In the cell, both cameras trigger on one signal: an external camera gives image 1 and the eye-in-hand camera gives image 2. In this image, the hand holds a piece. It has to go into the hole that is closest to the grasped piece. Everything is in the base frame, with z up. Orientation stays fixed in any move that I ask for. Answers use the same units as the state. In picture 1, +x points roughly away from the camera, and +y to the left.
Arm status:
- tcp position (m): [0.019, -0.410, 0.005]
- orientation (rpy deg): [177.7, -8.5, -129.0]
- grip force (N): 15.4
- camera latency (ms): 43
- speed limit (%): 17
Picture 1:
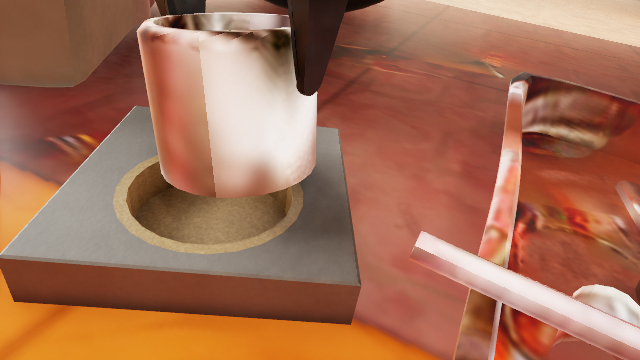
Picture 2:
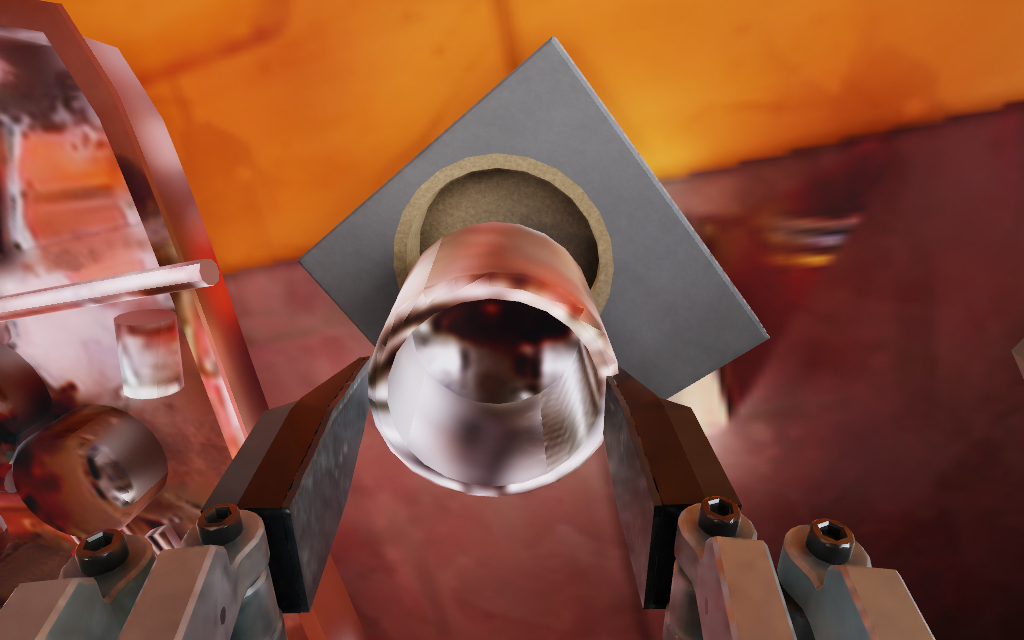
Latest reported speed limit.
17%
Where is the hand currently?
[0.019, -0.410, 0.005]
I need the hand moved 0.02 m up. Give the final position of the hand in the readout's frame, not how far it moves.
[0.019, -0.410, 0.025]
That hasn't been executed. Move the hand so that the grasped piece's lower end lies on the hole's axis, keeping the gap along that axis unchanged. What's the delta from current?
[-0.009, 0.008, 0.000]
